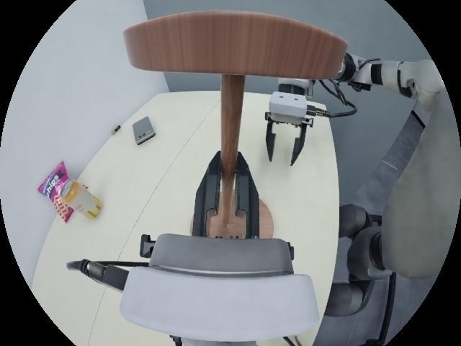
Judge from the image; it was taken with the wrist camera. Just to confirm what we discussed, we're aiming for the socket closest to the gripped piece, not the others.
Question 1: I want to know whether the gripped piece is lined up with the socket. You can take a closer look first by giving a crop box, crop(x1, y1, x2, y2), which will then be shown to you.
crop(170, 190, 270, 290)
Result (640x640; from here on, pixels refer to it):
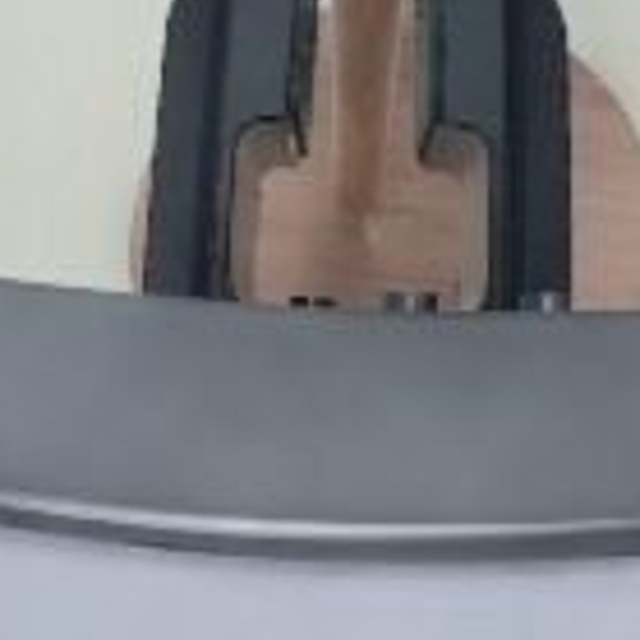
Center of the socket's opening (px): [389, 227]
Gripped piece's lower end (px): [357, 194]
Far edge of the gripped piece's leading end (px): [350, 173]
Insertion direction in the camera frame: [0.11, 0.60, 0.79]
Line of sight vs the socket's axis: 19.3°
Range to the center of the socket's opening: 27.5 cm
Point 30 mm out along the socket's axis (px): [375, 188]
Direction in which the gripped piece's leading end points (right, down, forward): [-0.04, 0.56, 0.83]
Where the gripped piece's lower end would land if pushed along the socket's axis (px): [366, 216]
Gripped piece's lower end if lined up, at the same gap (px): [381, 205]

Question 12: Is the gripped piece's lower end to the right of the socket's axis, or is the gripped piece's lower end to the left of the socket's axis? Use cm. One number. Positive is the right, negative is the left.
-0.47

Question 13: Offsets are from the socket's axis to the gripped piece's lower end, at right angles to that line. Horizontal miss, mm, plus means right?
-4.7 mm

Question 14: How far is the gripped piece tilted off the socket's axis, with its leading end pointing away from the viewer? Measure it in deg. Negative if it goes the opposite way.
5.9

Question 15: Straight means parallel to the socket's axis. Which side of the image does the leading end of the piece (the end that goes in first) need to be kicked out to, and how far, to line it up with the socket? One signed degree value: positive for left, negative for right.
-6.8°

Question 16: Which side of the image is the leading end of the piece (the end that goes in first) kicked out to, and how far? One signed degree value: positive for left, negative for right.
6.8°

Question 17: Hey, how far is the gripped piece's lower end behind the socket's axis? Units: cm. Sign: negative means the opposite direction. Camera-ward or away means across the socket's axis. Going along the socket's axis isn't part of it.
0.50
